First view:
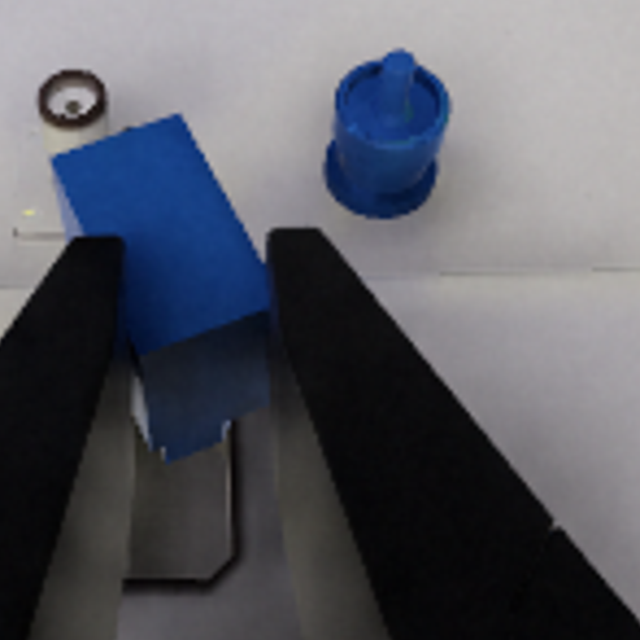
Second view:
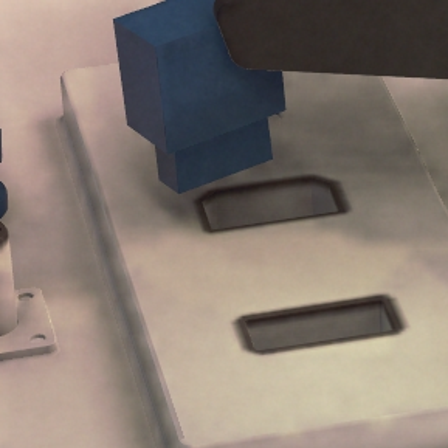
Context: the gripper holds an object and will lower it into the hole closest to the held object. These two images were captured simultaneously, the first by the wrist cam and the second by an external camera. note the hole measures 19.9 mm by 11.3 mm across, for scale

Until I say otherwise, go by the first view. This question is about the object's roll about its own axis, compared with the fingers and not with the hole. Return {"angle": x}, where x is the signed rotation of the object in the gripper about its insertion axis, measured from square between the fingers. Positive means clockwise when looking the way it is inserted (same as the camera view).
{"angle": -21}

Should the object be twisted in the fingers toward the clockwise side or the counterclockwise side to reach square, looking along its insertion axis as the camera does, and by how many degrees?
the clockwise side, 21 degrees

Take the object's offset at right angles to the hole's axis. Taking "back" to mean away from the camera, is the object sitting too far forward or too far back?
too far back

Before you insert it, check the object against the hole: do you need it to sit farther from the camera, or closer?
Closer

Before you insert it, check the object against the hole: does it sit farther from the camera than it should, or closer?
Farther

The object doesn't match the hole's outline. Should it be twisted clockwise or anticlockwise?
clockwise

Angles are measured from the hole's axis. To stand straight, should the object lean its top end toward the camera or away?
toward

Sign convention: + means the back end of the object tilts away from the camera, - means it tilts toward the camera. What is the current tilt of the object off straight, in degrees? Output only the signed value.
+2

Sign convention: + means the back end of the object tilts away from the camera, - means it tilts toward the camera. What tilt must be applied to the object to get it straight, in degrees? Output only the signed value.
-2
